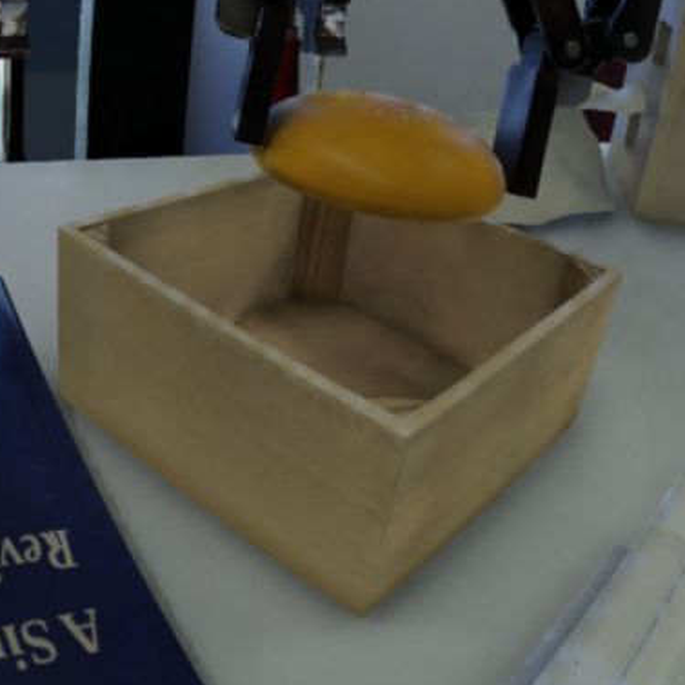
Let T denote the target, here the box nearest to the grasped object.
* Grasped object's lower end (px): (374, 177)
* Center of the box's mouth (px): (356, 254)
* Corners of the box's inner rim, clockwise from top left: (76, 230), (328, 158), (608, 270), (405, 424)
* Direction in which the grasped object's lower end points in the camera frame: [-0.20, 0.94, 0.28]
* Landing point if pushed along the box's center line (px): (358, 273)
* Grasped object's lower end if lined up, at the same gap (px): (371, 161)

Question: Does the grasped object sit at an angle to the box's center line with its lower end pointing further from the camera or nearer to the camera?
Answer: Nearer

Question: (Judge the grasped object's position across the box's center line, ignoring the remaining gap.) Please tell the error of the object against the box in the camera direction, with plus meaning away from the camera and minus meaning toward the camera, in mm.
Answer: -13.3 mm

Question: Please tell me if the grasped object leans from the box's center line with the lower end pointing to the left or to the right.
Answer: Left
